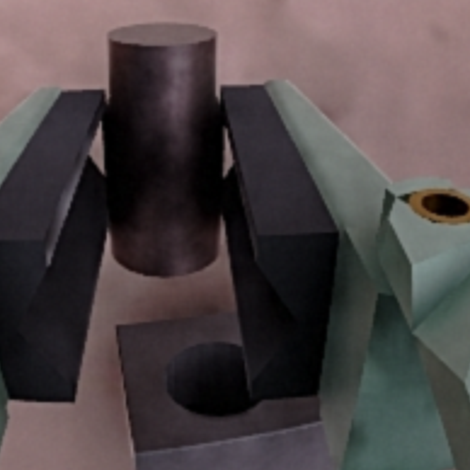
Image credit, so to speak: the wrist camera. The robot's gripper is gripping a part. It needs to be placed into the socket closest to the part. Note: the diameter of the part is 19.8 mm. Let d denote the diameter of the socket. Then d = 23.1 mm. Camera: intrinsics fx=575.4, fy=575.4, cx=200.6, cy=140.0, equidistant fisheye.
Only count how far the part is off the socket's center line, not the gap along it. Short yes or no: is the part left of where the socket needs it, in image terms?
Yes
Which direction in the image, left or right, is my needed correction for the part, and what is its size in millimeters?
Right, 9.9 mm
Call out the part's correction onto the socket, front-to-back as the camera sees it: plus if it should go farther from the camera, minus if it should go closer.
+2.1 mm
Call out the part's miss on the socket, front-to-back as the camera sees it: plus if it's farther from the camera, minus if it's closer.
-2.1 mm
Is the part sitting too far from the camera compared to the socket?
No
